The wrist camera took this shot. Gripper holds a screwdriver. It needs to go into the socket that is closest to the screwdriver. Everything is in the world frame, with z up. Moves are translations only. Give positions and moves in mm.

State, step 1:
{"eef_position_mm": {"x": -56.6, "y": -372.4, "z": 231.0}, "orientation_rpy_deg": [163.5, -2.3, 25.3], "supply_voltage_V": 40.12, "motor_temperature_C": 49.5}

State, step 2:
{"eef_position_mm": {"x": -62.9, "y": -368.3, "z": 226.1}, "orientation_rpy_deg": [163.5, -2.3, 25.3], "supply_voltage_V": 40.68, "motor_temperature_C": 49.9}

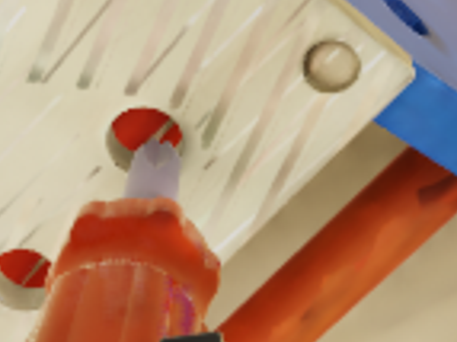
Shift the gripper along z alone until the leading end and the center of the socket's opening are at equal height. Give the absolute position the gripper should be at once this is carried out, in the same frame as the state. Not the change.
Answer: {"x": -62.9, "y": -368.3, "z": 224.0}
